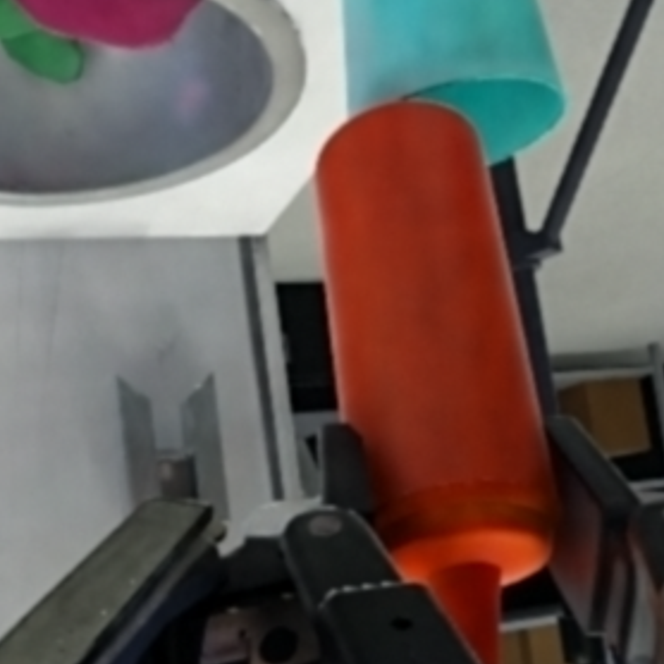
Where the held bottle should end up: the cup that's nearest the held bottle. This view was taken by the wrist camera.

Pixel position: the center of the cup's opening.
(455, 132)
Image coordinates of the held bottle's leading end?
(396, 164)
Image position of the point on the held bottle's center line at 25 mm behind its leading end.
(411, 255)
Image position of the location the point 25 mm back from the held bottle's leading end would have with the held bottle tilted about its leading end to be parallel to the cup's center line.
(413, 277)
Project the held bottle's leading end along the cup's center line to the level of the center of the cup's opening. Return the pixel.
(390, 121)
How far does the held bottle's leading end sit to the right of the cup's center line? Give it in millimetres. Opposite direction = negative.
-13.3
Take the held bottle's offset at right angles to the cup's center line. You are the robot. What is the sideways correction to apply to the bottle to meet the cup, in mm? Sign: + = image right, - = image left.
+13.3 mm
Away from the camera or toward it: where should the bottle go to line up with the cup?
Away from it
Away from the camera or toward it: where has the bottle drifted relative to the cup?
Toward it
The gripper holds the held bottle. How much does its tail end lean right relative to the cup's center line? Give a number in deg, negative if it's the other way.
1
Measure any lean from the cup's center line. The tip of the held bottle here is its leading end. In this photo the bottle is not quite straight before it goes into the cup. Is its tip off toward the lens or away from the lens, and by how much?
Away from the lens, 23°
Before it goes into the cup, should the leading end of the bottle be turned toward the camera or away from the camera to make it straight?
toward
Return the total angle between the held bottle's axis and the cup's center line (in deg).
23
